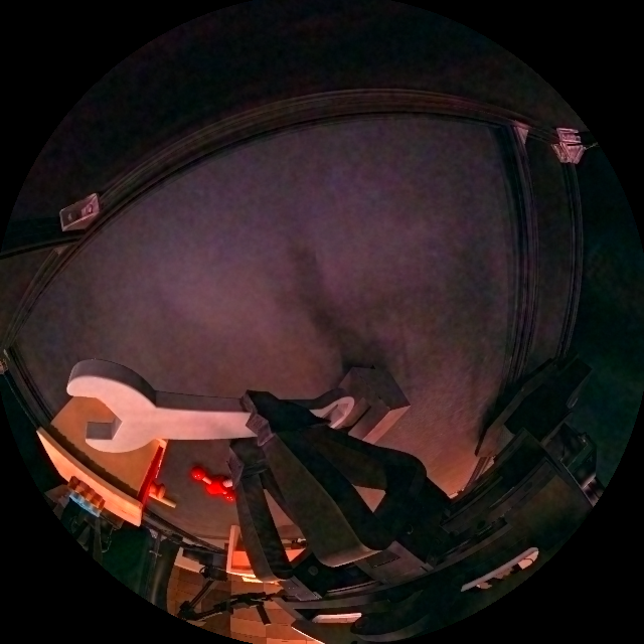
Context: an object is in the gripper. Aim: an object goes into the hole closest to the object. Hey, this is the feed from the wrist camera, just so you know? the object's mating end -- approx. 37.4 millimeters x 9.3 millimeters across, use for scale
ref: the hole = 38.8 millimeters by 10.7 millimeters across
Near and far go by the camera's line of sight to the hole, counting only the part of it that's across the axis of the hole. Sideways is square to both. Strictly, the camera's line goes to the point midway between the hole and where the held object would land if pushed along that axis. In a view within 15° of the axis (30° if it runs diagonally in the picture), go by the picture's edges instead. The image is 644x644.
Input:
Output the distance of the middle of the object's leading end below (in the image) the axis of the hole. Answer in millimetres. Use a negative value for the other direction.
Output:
-7.6

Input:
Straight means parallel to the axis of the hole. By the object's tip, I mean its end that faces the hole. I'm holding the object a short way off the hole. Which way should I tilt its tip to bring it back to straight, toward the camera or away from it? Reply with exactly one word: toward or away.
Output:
toward

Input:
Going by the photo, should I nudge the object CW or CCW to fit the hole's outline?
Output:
Nudge it 4° CW.

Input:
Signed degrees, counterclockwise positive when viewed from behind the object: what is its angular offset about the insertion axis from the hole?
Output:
+4

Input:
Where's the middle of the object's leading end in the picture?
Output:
(344, 410)

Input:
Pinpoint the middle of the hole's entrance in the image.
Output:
(352, 419)

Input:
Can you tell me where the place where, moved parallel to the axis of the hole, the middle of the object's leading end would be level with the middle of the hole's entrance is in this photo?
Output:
(350, 409)

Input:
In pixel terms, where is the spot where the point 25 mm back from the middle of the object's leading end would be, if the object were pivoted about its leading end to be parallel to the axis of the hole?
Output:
(321, 413)
